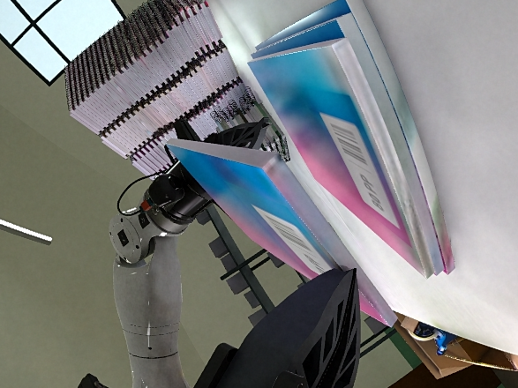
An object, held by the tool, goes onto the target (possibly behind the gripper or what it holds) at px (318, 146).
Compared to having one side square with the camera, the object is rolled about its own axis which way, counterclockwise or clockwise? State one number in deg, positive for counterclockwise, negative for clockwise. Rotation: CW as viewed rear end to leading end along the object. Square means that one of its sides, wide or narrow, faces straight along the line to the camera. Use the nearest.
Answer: -31.1

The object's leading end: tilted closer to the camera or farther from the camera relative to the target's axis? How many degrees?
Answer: Farther, 14.9 degrees

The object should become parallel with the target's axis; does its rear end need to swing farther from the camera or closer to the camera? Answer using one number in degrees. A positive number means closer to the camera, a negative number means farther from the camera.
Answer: -14.9

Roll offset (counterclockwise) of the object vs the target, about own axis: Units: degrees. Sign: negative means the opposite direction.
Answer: -1.3

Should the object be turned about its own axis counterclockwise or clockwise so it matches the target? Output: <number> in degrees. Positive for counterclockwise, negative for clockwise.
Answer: +1.3

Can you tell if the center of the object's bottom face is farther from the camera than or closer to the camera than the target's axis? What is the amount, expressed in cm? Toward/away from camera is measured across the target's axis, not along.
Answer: Hard to tell from this view: probably between 1.3 cm closer and 0.2 cm farther. I'd look again from closer, or from another side.

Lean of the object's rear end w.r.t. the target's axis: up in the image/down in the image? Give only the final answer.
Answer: Down

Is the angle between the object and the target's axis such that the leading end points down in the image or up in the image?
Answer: Up

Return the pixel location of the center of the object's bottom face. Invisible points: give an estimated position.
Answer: [260, 215]

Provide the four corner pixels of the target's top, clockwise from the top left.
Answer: [246, 62], [331, 44], [427, 279], [314, 179]

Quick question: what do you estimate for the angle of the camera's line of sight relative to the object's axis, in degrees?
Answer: 80.7 degrees

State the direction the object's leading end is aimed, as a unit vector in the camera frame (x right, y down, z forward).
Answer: [0.63, -0.68, 0.37]

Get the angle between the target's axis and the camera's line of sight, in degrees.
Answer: 77.9 degrees

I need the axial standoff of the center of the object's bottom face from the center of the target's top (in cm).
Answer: 6.5 cm

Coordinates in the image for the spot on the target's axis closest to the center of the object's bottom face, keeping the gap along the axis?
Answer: [247, 195]

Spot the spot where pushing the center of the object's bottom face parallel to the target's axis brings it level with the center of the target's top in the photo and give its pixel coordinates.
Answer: [332, 165]

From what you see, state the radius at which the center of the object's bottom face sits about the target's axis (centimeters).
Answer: 1.8 cm

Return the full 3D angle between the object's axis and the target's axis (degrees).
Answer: 19.0 degrees
